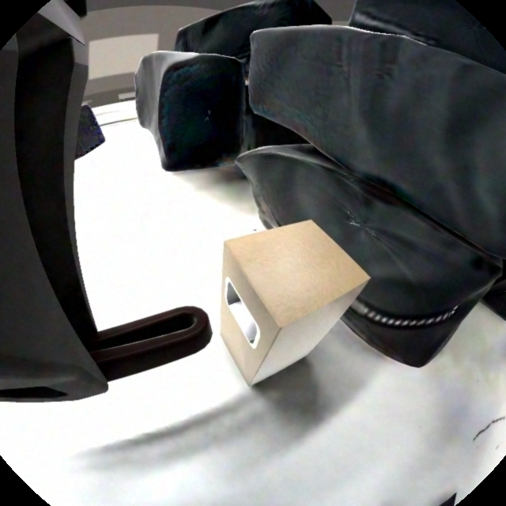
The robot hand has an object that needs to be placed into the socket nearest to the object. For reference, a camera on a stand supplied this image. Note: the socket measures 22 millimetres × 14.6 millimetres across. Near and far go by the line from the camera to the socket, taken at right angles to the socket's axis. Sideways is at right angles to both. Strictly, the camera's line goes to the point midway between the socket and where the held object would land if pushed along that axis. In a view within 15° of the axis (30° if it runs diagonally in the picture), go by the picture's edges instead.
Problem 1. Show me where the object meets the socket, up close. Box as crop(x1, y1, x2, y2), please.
crop(70, 180, 370, 480)
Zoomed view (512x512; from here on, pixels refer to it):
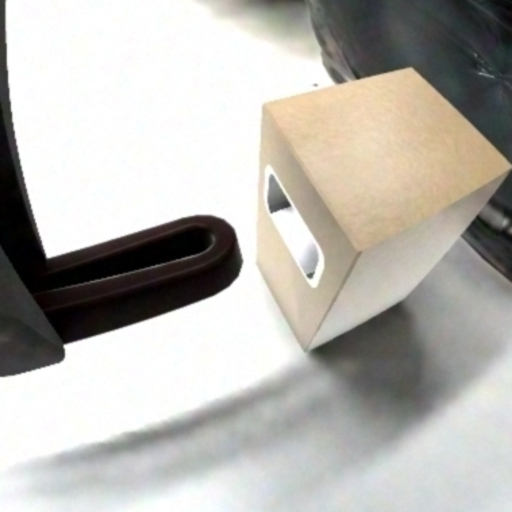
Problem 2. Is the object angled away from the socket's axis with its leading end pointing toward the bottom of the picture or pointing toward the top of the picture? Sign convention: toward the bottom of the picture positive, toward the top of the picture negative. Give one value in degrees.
-0.6
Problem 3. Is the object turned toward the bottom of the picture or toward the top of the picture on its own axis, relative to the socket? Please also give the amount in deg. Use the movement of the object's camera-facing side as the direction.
up, 22.6°
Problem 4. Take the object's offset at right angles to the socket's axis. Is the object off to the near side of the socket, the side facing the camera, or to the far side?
near
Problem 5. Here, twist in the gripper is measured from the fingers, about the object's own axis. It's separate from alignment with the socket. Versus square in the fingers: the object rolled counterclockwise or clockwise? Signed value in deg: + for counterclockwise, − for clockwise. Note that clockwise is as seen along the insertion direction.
23.9
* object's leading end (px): [237, 240]
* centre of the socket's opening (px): [290, 227]
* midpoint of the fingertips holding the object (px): [28, 316]
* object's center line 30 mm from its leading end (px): [88, 290]
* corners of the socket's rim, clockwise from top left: [269, 168], [321, 253], [310, 283], [266, 206]
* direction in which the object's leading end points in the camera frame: [0.87, -0.27, 0.42]
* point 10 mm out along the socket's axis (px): [246, 243]
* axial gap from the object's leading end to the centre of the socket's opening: 12 mm
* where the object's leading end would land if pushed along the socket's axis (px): [296, 218]
